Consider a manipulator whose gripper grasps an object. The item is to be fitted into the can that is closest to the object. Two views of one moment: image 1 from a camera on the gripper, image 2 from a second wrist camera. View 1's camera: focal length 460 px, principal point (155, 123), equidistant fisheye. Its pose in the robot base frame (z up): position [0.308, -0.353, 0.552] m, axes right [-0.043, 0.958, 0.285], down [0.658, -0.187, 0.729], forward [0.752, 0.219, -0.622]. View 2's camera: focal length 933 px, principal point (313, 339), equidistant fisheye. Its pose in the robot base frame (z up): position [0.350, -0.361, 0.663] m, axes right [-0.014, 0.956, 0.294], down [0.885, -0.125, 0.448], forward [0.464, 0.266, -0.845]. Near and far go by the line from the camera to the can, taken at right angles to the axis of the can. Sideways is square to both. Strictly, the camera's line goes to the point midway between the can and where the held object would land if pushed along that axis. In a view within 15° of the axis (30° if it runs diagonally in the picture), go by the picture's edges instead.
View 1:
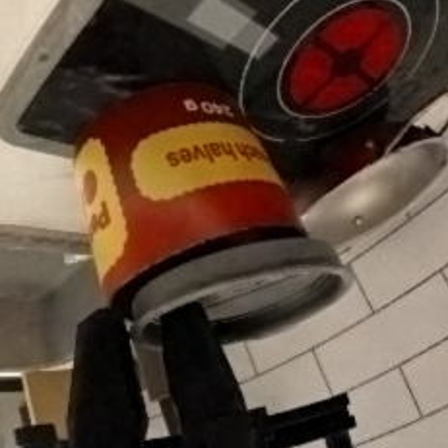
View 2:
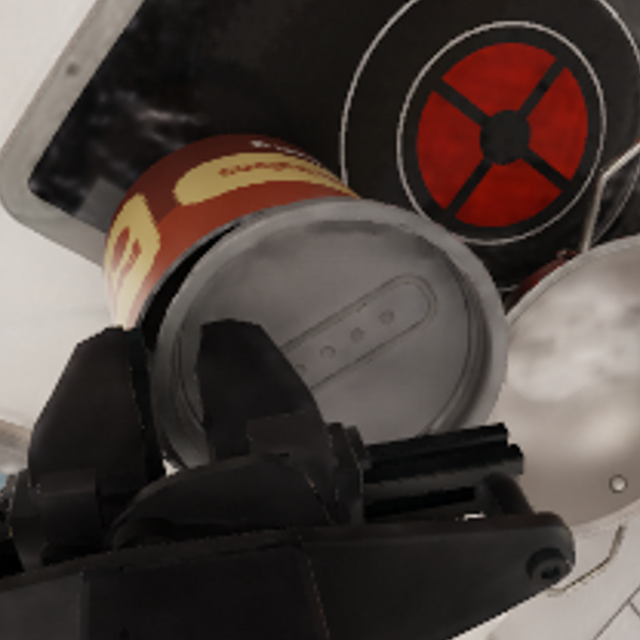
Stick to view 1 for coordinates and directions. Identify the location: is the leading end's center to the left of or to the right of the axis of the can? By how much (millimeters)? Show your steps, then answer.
Leading end at (236, 286), can at (211, 280)
Gap along the axis ≈ 5.4 mm
Pushed straight in, it lands at (230, 270)
Its miss has a component of 21.0 px to the right
Scale that way ≈ 3.34 px/mm
Offset = 21.0 / 3.34 = 6.3 mm
Final answer: right, 6.3 mm
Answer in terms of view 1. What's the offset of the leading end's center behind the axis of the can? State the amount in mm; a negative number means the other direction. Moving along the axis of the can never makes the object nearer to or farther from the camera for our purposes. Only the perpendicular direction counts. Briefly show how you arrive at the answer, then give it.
View 1: leading end at (236, 286), can at (211, 280)
View 2: leading end at (326, 349), can at (292, 361)
Let g be the gap along the axis, d the offset away from view 1's camera, and s the offset to the right in view 1
s ≈ 6.3 mm
In view 1 it looks 4.2 mm out along the axis: 0.95 g + 0.3 d - 0.01 s = 4.2
In view 2 it looks 1.3 mm out along the axis: 0.54 g + 0.83 d + 0.14 s = 1.3
Solving: g = 5.4 mm, d = -3.0 mm
Final answer: -3.0
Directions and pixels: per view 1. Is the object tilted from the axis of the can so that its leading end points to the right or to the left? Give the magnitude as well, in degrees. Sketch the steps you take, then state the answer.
Leading end at (236, 286)
10 mm back along its center line: (244, 317)
If it were straight, that would be at (248, 316)
The difference has a component of 4.3 px to the left
At about 3.52 px/mm, that's 4.3 / 3.52 = 1.2 mm
Its back end leans asin(1.2 / 10) = 7° that way, so its leading end points to the right
Final answer: right, 7°
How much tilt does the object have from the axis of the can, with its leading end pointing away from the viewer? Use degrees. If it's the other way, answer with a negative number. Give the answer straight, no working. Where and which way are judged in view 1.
2
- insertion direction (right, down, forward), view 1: [-0.28, -0.73, 0.62]
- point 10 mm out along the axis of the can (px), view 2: (307, 385)
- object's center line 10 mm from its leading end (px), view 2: (336, 374)
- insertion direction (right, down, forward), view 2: [-0.29, -0.45, 0.84]
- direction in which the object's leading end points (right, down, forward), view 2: [-0.17, -0.46, 0.87]
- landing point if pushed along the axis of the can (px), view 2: (318, 336)
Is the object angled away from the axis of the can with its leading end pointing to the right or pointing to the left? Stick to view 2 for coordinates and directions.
right
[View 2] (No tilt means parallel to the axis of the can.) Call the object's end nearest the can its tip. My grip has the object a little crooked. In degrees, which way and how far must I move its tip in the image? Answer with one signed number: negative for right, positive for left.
6°
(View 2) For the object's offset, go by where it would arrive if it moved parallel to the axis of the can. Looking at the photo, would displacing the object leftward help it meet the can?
Yes
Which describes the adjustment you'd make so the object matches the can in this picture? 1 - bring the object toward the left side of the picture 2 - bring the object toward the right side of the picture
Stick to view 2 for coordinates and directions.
1
